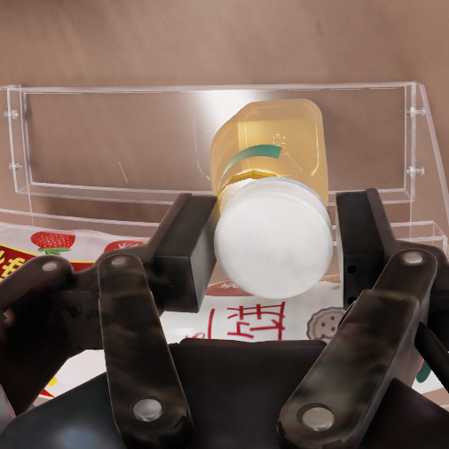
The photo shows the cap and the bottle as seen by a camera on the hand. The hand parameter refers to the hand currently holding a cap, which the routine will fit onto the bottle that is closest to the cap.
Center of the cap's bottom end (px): [276, 229]
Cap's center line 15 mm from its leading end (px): [273, 246]
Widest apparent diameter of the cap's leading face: 111 px
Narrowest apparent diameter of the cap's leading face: 101 px
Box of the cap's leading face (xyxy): [221, 176, 332, 278]
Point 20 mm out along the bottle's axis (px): [246, 242]
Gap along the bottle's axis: 8.4 mm
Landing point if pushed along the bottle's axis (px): [277, 221]
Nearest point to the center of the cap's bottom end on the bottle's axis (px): [250, 229]
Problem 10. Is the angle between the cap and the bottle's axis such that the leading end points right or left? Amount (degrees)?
0°
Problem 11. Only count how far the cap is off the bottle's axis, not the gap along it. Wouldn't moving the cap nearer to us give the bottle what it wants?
No
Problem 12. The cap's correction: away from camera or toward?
Away from the camera.
